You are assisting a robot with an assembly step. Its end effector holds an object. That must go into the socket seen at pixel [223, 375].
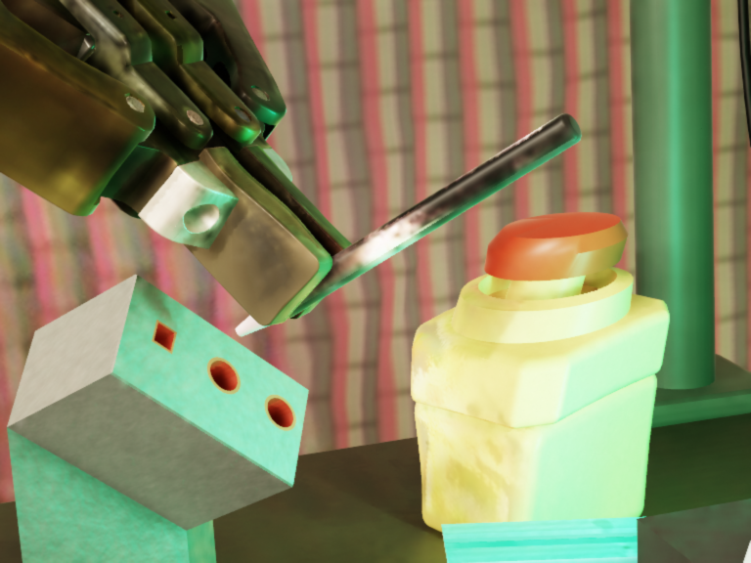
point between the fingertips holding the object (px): (313, 290)
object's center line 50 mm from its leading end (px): (407, 229)
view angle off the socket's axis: 48 degrees
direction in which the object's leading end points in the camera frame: [-0.78, 0.47, 0.41]
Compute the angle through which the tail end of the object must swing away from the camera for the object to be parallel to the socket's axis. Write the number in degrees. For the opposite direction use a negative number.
-12
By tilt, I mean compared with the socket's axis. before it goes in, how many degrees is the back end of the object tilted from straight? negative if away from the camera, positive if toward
-12°
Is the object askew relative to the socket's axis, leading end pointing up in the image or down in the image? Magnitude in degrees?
down, 4 degrees
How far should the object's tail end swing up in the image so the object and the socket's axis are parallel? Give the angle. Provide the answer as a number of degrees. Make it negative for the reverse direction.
-4
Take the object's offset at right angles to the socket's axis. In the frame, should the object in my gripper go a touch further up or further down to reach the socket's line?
down
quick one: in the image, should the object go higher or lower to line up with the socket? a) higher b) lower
b
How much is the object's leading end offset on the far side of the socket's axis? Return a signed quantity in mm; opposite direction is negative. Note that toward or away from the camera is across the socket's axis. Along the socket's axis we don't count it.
-3
